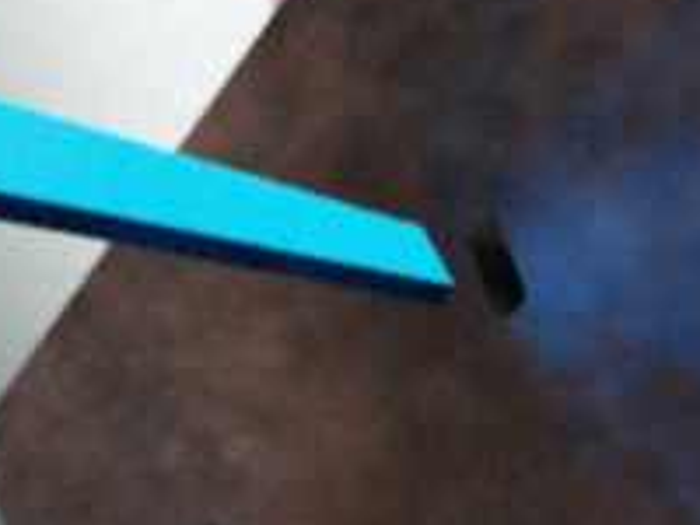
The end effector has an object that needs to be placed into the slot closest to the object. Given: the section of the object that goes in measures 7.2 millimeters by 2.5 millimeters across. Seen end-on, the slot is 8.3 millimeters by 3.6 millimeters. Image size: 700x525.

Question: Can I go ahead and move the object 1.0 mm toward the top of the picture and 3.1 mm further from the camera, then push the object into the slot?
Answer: No. That move goes the wrong way. Move the object 1.0 mm toward the top of the picture and 3.1 mm nearer to the camera. Then slide it straight in.
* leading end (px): (435, 268)
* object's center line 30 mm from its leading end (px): (92, 182)
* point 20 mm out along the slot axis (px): (282, 221)
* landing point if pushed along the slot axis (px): (469, 275)
